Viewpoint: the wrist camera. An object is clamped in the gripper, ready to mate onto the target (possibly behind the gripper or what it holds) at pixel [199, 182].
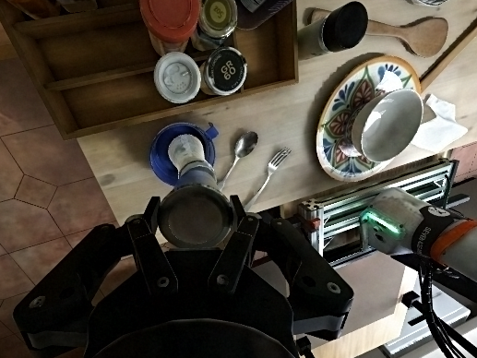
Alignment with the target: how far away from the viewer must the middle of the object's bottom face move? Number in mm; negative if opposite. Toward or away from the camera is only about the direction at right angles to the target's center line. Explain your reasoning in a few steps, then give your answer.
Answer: Leading end at (196, 189), target at (199, 182)
Gap along the axis ≈ 7.6 mm
Pushed straight on, it lands at (195, 186)
Its miss has a component of 2.8 px away from the viewer
Scale that way ≈ 0.75 px/mm
Offset = 2.8 / 0.75 = 3.7 mm
Final answer: -3.7

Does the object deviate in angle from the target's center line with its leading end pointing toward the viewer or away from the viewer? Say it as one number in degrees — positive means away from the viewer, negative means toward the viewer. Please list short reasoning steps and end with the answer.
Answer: Leading end at (196, 189)
50 mm back along its center line: (195, 212)
If it were straight, that would be at (205, 214)
The difference has a component of 4.5 px toward the viewer
At about 0.92 px/mm, that's 4.5 / 0.92 = 4.9 mm
Its rear end leans asin(4.9 / 50) = 6° that way, so its leading end points away from the viewer
Final answer: +6

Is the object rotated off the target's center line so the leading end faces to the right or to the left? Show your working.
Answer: Leading end at (196, 189)
50 mm back along its center line: (195, 212)
If it were straight, that would be at (205, 214)
The difference has a component of 8.3 px to the left
At about 1.12 px/mm, that's 8.3 / 1.12 = 7.4 mm
Its rear end leans asin(7.4 / 50) = 9° that way, so its leading end points to the right
Final answer: Right
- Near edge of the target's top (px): (192, 166)
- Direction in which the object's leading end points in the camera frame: [-0.05, -0.30, 0.95]
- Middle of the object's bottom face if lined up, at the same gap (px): (200, 185)
